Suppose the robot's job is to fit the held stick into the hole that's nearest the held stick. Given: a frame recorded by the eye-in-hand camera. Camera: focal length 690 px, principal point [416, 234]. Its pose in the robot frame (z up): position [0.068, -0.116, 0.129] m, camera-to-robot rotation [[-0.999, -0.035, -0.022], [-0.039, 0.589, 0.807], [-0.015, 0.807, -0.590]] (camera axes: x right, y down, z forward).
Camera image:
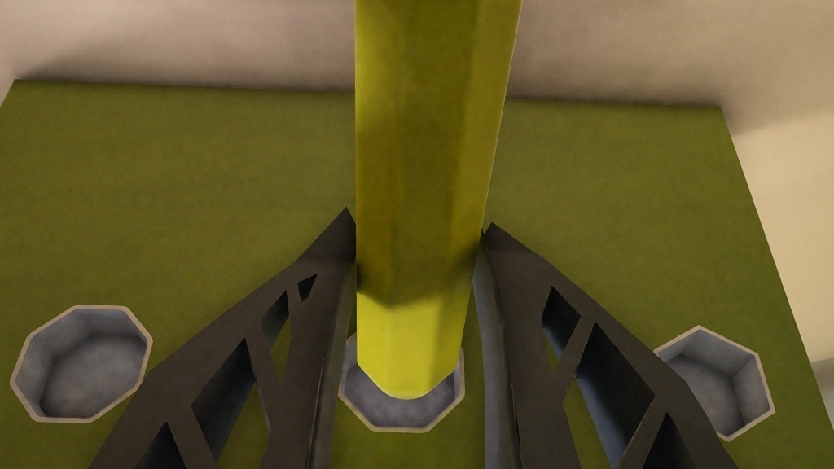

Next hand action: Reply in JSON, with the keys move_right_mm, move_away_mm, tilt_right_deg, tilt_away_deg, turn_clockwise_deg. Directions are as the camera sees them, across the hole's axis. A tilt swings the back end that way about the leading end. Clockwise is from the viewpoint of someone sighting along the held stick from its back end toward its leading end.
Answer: {"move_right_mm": -0.8, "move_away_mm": 0.2, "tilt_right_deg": -1, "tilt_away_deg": -8, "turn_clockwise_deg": 0}
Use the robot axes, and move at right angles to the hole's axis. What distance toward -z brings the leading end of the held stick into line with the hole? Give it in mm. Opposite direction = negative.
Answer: 0.3
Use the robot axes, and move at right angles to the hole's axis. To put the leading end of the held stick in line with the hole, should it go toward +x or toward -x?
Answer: +x
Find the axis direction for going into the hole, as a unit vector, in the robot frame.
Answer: [0.00, 1.00, 0.00]
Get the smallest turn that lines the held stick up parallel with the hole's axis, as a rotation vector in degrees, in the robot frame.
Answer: [-8, 0, 1]
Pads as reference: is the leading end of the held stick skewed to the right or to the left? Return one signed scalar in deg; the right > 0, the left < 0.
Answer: -0.5
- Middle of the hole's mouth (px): [401, 370]
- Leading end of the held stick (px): [405, 370]
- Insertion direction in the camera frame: [-0.04, 0.59, 0.81]
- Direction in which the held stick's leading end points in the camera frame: [-0.06, 0.69, 0.72]
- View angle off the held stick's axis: 33.0°
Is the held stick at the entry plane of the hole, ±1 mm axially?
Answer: Yes
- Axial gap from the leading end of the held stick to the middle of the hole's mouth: 0.8 mm
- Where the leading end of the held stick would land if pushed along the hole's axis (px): [405, 372]
